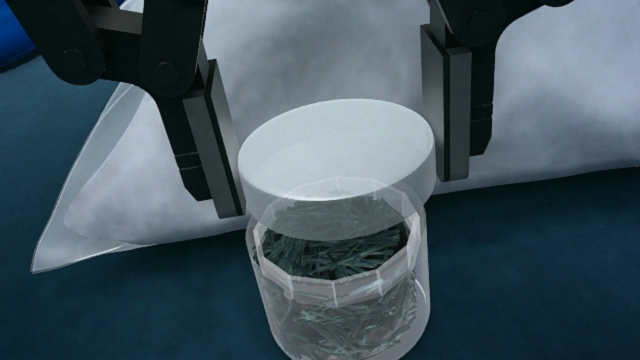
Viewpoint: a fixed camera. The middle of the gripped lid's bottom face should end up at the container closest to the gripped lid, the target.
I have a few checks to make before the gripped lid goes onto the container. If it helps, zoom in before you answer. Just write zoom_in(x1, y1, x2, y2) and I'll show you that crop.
zoom_in(150, 50, 450, 350)
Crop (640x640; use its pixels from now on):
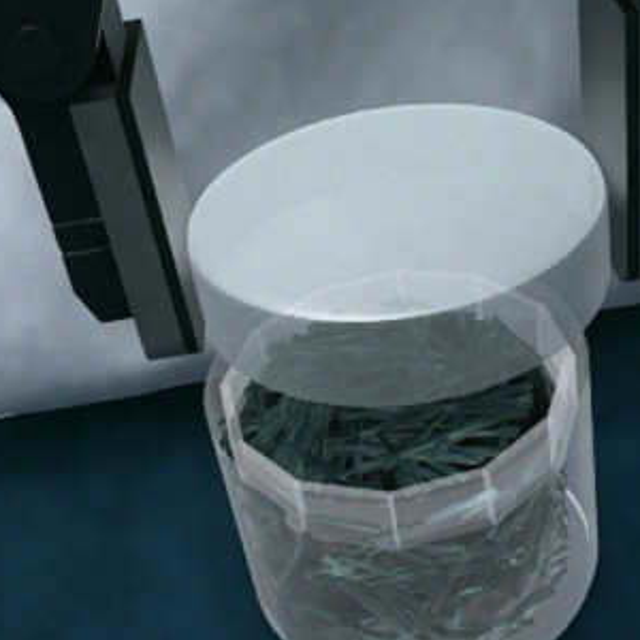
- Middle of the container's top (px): (394, 370)
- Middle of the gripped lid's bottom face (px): (403, 275)
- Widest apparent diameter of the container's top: 352 px
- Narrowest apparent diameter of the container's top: 219 px
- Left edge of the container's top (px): (220, 398)
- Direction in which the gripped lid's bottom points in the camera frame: [0.14, 0.82, 0.55]
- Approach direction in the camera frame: [0.14, 0.81, 0.56]
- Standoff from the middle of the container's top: 11 mm
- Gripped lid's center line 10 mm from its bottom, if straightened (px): (394, 211)
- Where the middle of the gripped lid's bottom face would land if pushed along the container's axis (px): (413, 338)
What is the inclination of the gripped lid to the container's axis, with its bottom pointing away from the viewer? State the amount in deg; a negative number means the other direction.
-1
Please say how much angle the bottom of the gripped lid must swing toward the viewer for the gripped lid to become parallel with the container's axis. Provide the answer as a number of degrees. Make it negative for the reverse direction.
-1
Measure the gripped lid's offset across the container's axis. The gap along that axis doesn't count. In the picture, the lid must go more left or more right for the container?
More left
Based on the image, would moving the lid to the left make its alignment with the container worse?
No
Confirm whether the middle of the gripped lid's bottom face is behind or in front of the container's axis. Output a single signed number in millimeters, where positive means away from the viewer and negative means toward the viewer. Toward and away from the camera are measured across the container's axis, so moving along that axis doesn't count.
+6
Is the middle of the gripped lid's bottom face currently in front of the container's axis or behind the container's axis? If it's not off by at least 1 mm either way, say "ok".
Behind
